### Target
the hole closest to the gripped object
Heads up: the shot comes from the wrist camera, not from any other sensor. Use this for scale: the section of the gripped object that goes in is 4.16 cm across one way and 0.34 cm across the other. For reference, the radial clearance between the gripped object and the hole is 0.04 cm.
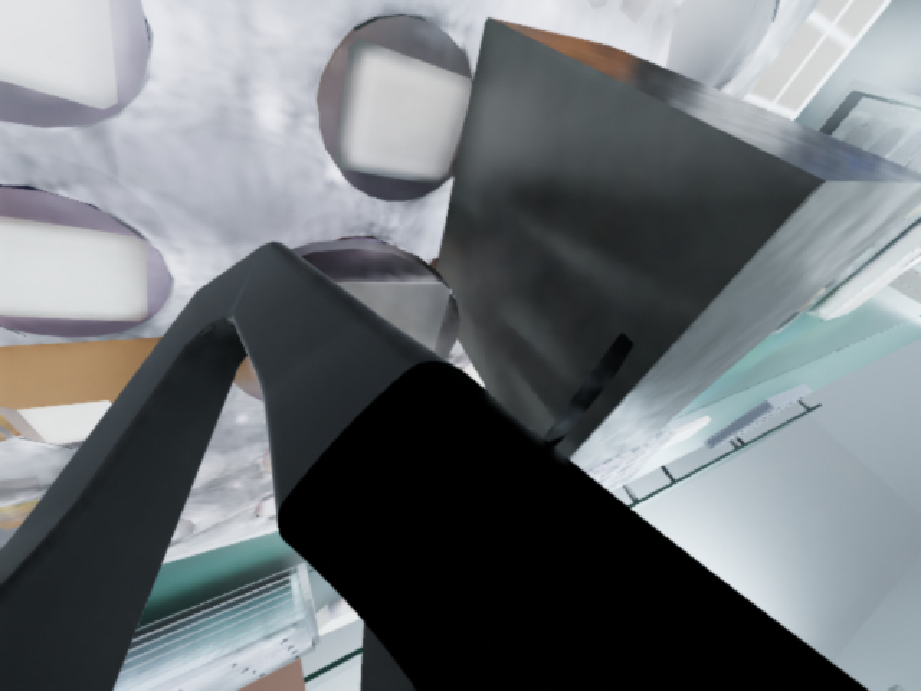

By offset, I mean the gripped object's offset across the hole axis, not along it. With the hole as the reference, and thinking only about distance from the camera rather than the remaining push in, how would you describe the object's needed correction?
Closer to the camera
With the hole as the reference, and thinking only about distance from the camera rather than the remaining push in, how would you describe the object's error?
Further from the camera than the target
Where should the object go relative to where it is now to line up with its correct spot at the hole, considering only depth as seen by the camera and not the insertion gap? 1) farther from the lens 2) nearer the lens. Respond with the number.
2
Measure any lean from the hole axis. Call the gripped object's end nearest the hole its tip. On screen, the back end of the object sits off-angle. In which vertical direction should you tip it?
Down
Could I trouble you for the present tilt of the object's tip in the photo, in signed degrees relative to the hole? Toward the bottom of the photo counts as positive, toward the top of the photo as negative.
+4°
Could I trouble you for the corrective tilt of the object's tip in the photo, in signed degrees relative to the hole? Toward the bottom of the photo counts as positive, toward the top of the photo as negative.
-4°
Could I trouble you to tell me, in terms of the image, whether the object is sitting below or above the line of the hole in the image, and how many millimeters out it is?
Above, 21.2 mm
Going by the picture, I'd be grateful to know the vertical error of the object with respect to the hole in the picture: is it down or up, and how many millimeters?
Up, 21.2 mm
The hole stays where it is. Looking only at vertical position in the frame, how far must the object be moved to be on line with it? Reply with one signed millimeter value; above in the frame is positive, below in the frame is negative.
-21.2 mm
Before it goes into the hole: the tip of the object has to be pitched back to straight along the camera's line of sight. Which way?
Away from the lens
